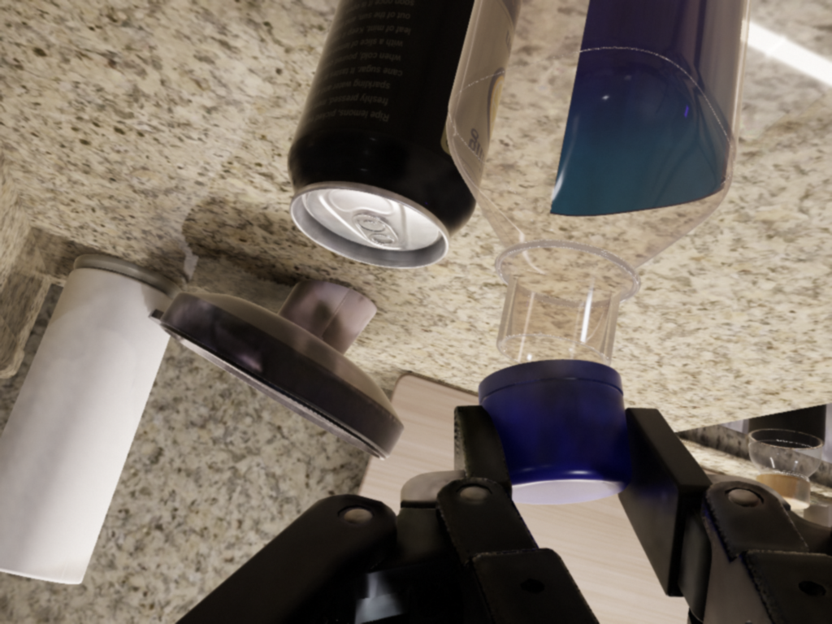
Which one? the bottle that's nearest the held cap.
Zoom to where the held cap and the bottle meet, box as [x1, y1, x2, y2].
[420, 270, 650, 500]
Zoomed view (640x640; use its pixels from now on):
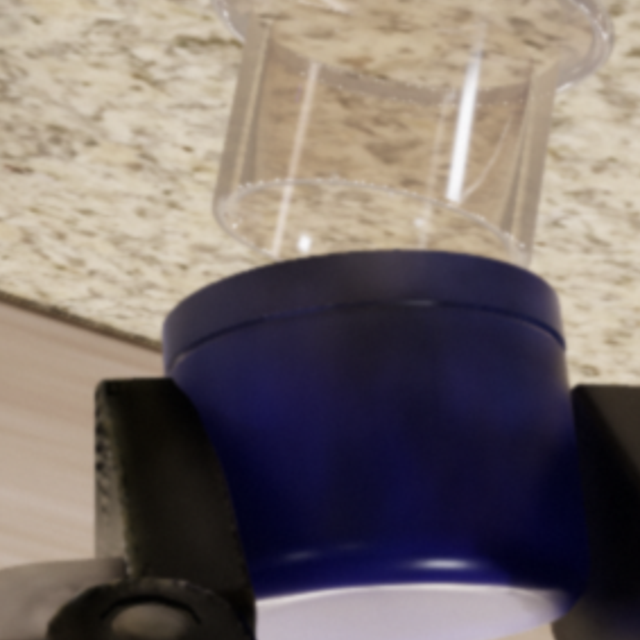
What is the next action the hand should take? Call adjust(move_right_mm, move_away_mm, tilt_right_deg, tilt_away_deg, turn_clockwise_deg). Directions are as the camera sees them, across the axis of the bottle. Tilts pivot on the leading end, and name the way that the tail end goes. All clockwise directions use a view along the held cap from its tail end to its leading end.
adjust(-0.3, 0.2, -14, 3, 0)
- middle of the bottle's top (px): [368, 236]
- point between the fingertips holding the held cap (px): [361, 495]
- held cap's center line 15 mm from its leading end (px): [376, 508]
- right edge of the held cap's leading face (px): [557, 309]
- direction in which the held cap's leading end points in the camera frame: [-0.02, -0.91, 0.42]
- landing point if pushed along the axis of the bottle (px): [372, 236]
